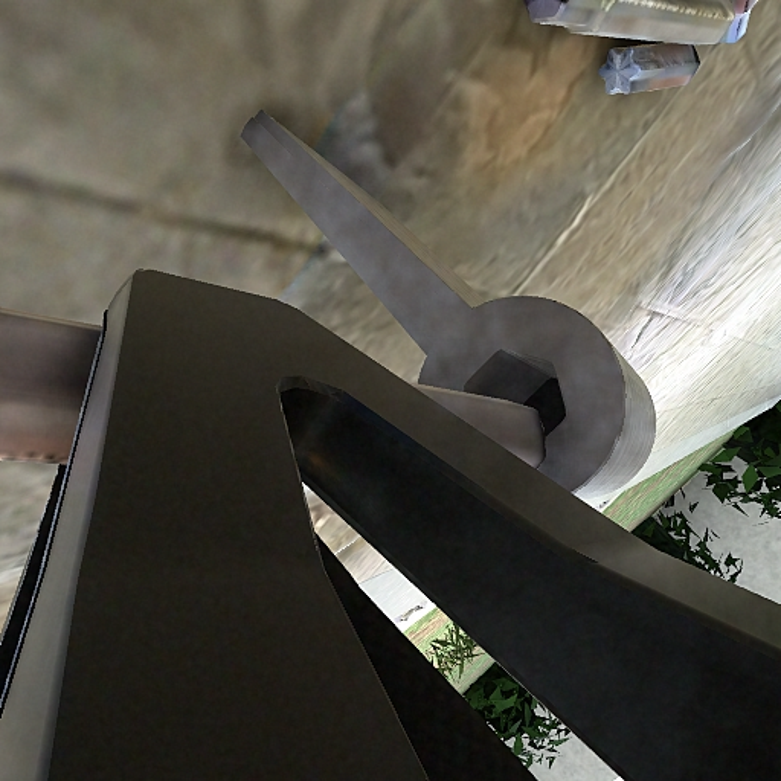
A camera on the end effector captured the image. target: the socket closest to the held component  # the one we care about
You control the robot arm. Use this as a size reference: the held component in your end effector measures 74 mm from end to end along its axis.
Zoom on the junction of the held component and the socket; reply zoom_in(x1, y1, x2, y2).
zoom_in(300, 200, 660, 560)
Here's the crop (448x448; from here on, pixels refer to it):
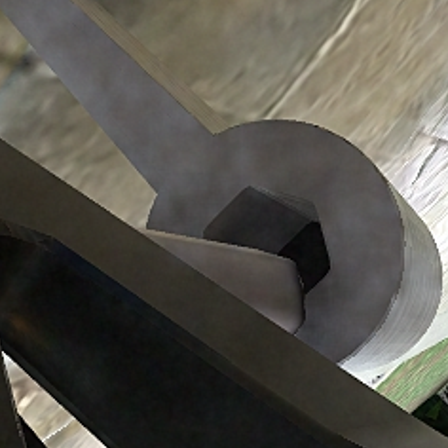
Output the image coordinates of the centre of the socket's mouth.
[264, 249]
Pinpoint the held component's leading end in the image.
[265, 304]
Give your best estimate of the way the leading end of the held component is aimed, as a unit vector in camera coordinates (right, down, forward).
[0.73, 0.12, 0.67]
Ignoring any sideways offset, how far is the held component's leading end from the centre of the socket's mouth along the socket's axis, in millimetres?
3.8 mm
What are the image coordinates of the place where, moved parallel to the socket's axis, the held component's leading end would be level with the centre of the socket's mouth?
[275, 305]
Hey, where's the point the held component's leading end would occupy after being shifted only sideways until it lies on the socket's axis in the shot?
[254, 246]
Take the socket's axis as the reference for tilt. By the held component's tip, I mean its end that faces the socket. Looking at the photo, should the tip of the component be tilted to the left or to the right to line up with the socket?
To the left.
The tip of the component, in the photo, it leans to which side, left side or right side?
right
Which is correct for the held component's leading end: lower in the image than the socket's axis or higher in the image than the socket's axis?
Lower
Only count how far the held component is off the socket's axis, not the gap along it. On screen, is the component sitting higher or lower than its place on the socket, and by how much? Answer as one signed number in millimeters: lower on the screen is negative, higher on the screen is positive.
-5.6 mm
